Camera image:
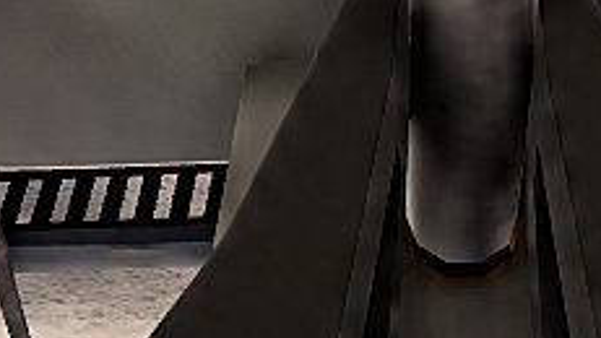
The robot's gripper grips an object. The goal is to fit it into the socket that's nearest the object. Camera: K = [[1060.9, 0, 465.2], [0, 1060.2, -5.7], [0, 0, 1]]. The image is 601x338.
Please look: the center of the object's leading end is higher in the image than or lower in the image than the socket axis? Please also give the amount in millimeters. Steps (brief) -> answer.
Leading end at (461, 218), socket at (462, 225)
Gap along the axis ≈ 4.7 mm
Pushed straight in, it lands at (460, 229)
Its miss has a component of 4.8 px down in the image
Scale that way ≈ 8.9 px/mm
Offset = 4.8 / 8.9 = 0.5 mm
Final answer: 0.5 mm lower

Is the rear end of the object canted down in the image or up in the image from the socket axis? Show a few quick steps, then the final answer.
Leading end at (461, 218)
30 mm back along its center line: (466, 63)
If it were straight, that would be at (468, 120)
The difference has a component of 58.9 px up in the image
At about 11.17 px/mm, that's 58.9 / 11.17 = 5.3 mm
Its rear end leans asin(5.3 / 30) = 10° that way, so its leading end points down in the image
Final answer: Up
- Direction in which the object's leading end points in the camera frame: [-0.02, 0.61, 0.80]
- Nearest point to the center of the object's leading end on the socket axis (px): (463, 213)
